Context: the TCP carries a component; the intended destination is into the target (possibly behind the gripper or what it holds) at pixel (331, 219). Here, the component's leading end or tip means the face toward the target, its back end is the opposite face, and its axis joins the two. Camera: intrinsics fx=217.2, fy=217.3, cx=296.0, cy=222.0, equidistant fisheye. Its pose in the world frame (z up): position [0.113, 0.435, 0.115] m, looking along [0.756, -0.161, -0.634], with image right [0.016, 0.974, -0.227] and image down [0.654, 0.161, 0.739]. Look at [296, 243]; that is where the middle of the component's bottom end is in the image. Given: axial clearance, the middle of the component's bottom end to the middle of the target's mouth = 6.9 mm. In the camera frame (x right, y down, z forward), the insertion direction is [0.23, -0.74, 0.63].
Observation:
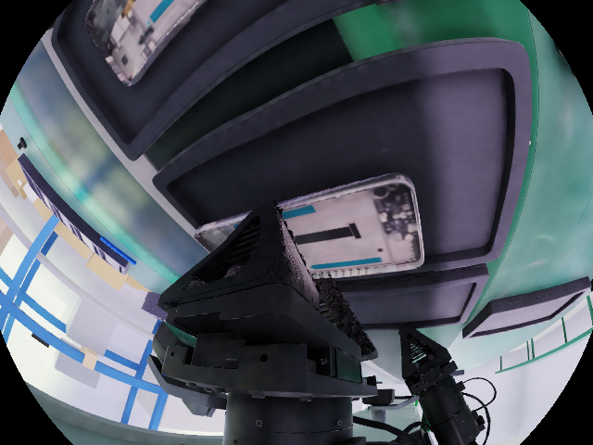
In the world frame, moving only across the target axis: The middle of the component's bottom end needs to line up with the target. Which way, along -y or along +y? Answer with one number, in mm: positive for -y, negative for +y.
-21.3
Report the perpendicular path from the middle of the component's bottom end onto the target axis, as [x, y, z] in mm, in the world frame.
[-22.4, 21.3, 0.0]
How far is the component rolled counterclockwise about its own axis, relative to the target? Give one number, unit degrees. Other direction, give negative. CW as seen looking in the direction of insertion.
2.0
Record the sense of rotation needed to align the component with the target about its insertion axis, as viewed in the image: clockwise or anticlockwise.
clockwise
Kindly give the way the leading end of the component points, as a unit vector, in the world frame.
[0.02, 0.01, -1.00]
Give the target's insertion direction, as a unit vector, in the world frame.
[0.00, 0.00, -1.00]
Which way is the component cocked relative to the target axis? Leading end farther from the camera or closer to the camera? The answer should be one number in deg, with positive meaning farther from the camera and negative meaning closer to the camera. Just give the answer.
1.0
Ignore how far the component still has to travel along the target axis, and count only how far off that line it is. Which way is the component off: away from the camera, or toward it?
away
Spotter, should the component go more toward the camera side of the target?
Yes
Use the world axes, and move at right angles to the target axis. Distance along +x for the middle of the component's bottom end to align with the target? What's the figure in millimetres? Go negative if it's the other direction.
-22.4
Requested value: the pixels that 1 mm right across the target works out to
1.6
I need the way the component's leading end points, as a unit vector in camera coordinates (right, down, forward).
[0.23, -0.73, 0.65]
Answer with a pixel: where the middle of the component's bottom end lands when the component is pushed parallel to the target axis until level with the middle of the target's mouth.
[299, 235]
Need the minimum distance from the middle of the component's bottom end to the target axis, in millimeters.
30.9
